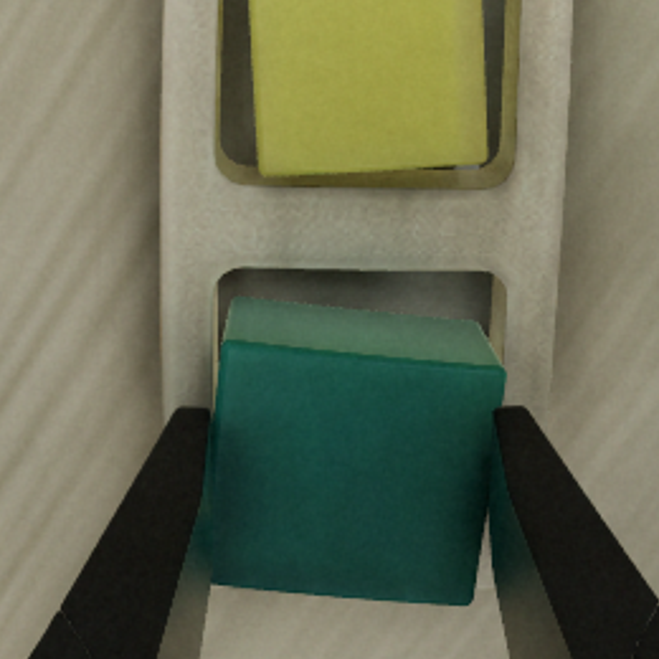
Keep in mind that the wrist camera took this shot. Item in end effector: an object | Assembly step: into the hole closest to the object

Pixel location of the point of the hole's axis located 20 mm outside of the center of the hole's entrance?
x=366, y=464

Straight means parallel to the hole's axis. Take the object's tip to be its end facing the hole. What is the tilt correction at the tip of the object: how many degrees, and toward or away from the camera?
5° toward the camera

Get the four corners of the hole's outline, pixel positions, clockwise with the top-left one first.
x=212, y=265, x=508, y=270, x=493, y=525, x=213, y=524

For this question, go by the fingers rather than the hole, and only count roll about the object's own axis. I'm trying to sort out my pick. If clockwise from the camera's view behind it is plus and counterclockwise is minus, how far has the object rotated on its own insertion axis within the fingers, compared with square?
6°

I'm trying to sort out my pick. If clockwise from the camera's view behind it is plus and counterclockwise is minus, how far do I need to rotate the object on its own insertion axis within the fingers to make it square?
-6°

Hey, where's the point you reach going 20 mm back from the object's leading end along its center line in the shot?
x=349, y=469

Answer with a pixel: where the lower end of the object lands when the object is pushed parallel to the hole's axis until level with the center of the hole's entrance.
x=342, y=410

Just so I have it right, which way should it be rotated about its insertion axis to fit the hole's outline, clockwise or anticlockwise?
Anticlockwise

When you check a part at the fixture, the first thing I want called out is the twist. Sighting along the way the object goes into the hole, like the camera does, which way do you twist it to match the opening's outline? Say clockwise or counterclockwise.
counterclockwise

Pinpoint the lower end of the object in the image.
x=343, y=418

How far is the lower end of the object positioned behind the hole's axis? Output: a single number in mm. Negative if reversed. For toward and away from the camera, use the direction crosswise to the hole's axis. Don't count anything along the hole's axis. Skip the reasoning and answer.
+1
